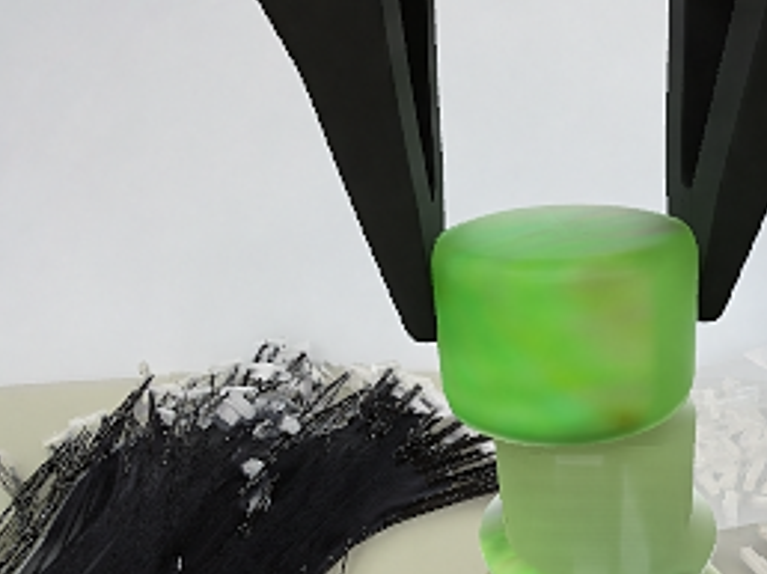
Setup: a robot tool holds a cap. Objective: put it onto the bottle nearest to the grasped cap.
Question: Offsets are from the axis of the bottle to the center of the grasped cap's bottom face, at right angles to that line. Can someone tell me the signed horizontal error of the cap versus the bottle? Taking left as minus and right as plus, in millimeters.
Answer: -2.9 mm

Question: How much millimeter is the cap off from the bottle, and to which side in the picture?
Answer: 2.9 mm to the left

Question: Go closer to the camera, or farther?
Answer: Closer.

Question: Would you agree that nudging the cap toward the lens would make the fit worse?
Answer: No

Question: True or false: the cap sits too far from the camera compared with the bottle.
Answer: True
